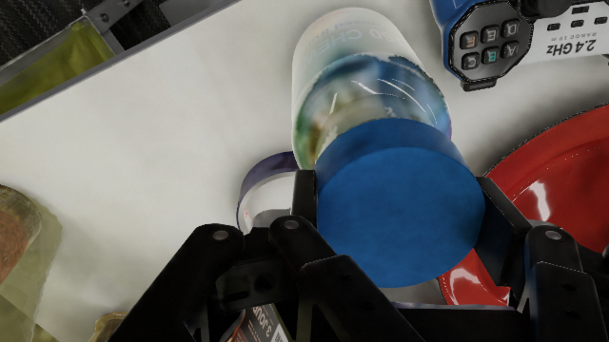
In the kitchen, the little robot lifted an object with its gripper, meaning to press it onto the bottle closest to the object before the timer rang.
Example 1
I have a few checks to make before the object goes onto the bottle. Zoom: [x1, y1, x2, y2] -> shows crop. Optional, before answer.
[250, 50, 500, 300]
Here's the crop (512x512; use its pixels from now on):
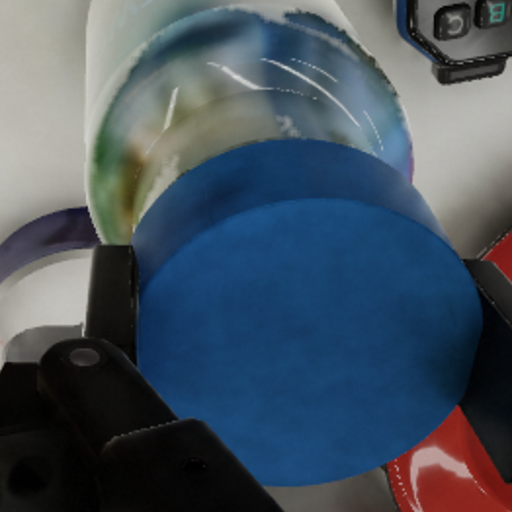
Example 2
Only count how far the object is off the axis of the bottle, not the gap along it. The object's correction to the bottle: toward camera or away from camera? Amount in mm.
Toward camera, 1.4 mm.
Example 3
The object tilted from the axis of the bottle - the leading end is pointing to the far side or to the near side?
far side
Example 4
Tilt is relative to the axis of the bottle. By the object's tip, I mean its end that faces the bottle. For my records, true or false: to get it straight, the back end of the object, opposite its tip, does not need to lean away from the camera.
False
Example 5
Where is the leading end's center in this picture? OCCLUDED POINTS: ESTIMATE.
[280, 285]
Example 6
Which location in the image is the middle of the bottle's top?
[271, 259]
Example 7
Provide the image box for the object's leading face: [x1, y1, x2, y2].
[121, 138, 443, 408]
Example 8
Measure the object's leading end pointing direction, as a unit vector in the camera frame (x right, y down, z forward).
[0.01, -0.50, 0.86]
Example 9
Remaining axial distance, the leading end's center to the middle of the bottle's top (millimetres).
7.0 mm
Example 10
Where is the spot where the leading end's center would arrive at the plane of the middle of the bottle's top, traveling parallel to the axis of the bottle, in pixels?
[274, 264]
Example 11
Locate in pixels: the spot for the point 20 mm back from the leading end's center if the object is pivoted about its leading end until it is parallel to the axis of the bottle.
[301, 354]
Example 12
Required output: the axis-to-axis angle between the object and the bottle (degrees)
3°
